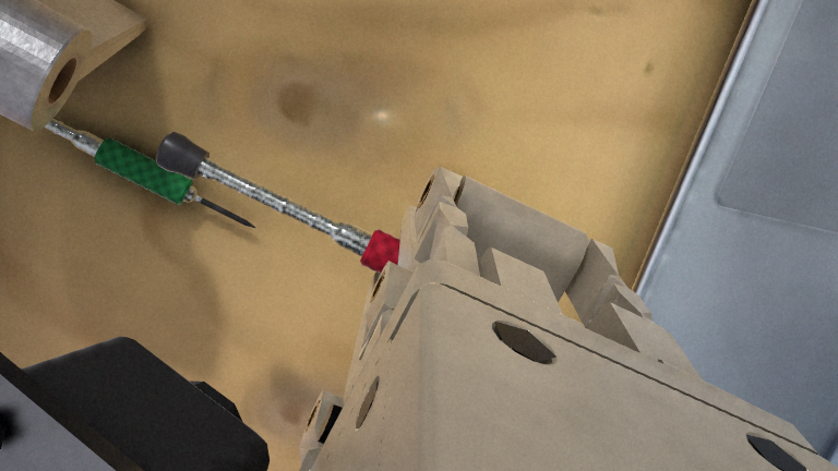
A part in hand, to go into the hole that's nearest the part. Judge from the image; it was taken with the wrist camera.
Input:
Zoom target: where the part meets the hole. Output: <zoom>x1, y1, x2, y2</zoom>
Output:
<zoom>0, 0, 350, 350</zoom>
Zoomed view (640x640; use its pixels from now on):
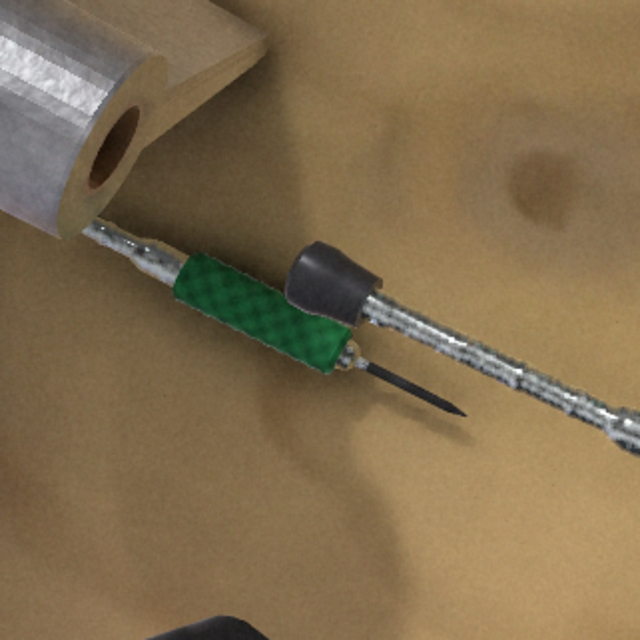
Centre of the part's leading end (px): (299, 269)
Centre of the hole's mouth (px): (114, 147)
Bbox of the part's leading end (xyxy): [281, 237, 317, 300]
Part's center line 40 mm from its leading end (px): (576, 403)
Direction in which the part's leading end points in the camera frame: [-0.90, -0.44, -0.06]
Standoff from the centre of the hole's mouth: 27 mm
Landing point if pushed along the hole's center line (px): (96, 162)
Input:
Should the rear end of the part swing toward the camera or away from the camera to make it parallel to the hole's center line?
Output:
Away
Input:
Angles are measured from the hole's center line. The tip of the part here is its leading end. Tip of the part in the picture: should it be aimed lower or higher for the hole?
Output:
higher
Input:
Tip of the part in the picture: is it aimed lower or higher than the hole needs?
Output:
lower
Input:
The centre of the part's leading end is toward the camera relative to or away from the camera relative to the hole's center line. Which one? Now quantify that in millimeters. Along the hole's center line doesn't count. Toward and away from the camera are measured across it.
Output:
Toward, 4 mm
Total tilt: 11°
